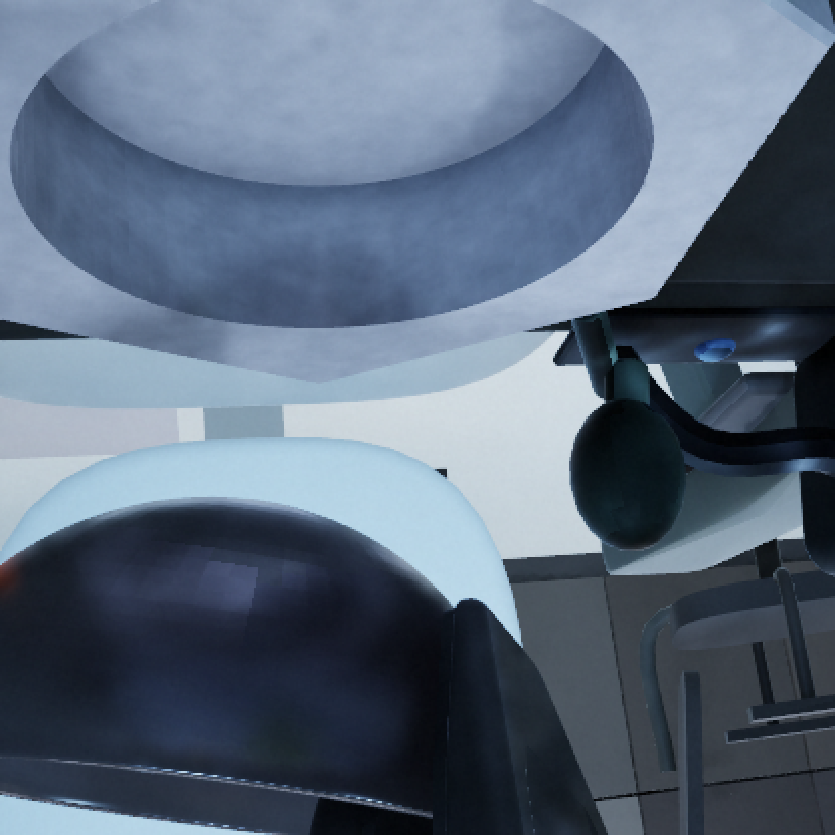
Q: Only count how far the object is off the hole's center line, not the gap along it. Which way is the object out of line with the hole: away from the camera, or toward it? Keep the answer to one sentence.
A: It is out of line away from the camera.
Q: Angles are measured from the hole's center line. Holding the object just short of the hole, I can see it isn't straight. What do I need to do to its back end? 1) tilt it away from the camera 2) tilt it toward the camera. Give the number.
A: 1
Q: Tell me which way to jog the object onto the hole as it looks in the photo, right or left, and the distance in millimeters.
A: Right, 9 millimeters
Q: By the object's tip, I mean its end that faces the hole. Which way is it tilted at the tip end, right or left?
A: right
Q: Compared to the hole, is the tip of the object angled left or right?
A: Right.
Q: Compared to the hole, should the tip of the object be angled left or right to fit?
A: Left.
